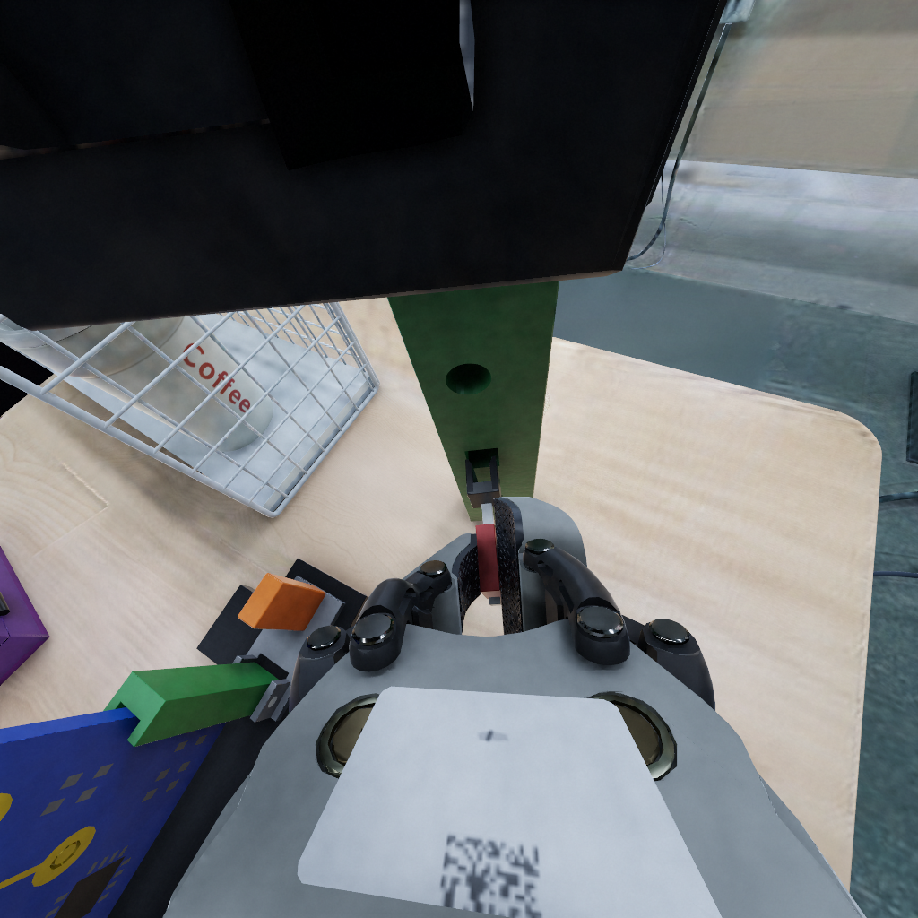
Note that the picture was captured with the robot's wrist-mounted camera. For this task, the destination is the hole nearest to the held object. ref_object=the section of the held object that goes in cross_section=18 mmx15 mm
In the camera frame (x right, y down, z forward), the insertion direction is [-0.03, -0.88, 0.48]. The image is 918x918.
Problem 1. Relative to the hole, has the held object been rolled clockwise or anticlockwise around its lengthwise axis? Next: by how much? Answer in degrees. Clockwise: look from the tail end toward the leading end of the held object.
Anticlockwise, 2.6 degrees

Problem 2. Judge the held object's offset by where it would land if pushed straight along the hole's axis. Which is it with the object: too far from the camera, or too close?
Too far from the camera, 3.6 mm.

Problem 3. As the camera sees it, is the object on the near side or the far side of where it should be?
the far side

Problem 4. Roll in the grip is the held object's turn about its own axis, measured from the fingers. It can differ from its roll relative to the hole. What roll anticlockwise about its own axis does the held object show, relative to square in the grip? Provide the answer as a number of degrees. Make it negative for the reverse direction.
4.8

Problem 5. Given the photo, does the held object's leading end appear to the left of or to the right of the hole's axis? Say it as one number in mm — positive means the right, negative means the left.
-0.3

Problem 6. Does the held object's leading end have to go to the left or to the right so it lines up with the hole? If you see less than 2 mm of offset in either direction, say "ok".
ok
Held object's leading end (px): (482, 465)
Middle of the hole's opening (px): (482, 458)
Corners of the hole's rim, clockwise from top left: (464, 451), (497, 447), (499, 465), (469, 468)
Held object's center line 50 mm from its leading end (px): (490, 566)
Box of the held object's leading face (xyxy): [465, 455, 498, 475]
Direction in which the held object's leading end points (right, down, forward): [-0.04, -0.87, 0.49]
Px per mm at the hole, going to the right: 2.0
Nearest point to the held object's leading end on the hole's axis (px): (483, 462)
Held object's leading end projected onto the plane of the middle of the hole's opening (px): (482, 462)
